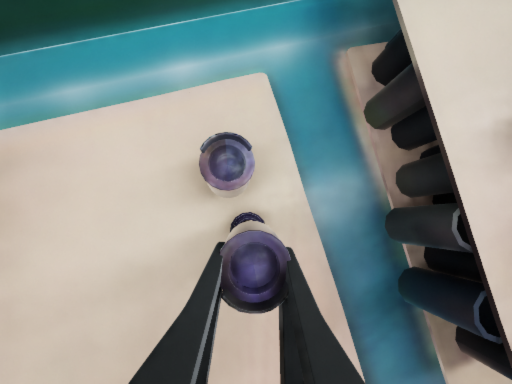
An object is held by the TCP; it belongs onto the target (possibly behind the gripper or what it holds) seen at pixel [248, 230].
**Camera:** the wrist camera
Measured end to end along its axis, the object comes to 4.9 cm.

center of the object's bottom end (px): (252, 247)
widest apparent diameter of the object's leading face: 53 px
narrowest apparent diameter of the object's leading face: 52 px
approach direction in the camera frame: [-0.10, 0.12, 0.99]
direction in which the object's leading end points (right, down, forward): [-0.04, 0.03, 1.00]
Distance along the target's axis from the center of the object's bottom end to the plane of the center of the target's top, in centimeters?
Hard to tell when looking along the axis: probably 1.60 to 3.30 cm. A side view would settle it.
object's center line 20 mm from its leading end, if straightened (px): (255, 251)
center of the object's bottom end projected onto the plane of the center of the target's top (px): (249, 243)
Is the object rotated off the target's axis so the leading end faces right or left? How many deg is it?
3.7 degrees right
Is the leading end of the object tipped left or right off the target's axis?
right
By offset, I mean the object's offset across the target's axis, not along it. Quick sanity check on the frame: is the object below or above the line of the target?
Below
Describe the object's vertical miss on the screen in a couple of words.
Too far down
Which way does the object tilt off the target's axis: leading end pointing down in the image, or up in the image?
up
